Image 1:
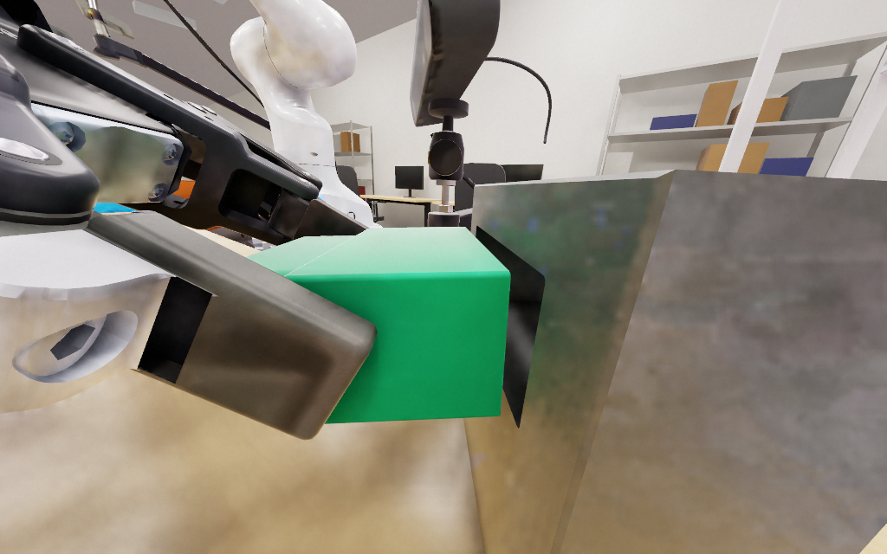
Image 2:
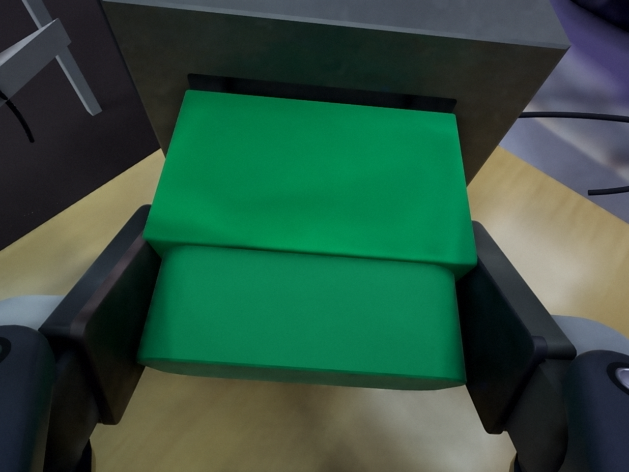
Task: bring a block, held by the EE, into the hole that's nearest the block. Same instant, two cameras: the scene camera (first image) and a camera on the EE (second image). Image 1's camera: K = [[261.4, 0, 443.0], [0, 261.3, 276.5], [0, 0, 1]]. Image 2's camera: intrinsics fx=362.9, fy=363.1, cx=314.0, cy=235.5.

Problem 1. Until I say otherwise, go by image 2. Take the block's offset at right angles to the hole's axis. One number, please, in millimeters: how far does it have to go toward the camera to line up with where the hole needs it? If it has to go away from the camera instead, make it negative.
-1 mm
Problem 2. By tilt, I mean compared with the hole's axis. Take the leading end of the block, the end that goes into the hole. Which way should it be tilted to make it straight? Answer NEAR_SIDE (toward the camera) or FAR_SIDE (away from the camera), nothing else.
FAR_SIDE
